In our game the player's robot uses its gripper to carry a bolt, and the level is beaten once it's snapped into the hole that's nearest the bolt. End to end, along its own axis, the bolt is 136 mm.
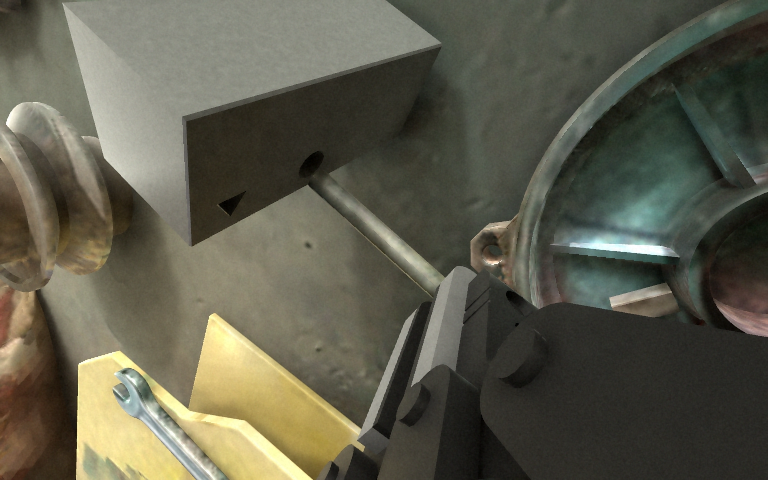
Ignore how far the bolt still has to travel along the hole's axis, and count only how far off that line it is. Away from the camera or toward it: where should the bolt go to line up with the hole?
Toward it
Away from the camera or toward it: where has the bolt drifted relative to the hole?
Away from it
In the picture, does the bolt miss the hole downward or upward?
It misses downward in the picture.
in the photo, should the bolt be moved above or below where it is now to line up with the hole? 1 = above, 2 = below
1
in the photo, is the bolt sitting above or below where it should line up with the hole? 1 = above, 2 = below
2
